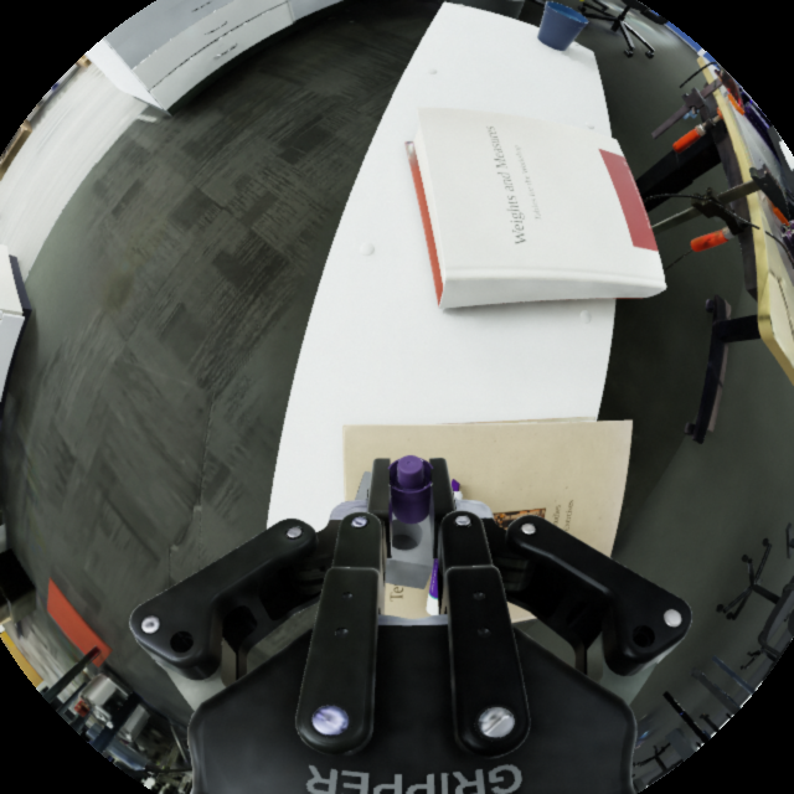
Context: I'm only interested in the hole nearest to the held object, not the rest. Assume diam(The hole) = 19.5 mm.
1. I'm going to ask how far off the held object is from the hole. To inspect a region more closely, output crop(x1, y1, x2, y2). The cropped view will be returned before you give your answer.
crop(340, 460, 490, 610)
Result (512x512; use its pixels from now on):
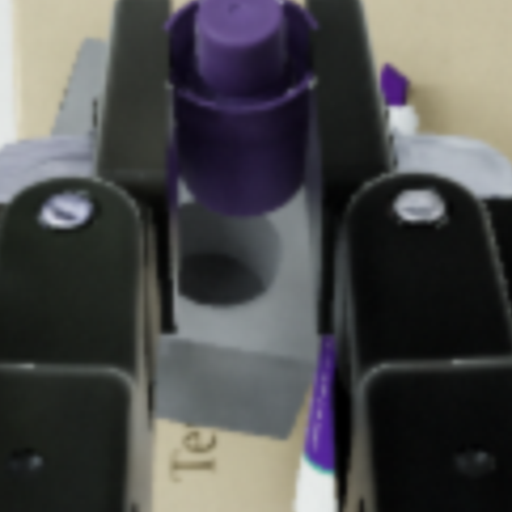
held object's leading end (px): x=243, y=165
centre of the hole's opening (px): x=218, y=250
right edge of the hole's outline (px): x=282, y=260
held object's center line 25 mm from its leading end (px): x=241, y=35
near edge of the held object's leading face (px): x=235, y=218
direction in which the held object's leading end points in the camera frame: [0.04, 0.81, 0.58]
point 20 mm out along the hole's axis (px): x=230, y=177
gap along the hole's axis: 31 mm
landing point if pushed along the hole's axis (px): x=222, y=282
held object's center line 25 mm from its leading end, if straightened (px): x=266, y=34
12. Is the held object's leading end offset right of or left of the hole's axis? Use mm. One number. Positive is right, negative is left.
1
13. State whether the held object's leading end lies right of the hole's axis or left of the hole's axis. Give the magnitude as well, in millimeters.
right, 1 mm
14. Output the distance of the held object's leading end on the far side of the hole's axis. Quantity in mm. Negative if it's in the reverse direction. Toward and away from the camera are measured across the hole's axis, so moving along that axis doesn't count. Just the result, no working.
-5
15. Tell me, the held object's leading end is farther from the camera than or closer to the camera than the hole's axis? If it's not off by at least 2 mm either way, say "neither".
closer
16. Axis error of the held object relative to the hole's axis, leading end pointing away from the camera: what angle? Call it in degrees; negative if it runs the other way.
1.4
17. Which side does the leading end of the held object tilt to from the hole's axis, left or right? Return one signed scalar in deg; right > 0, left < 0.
6.1
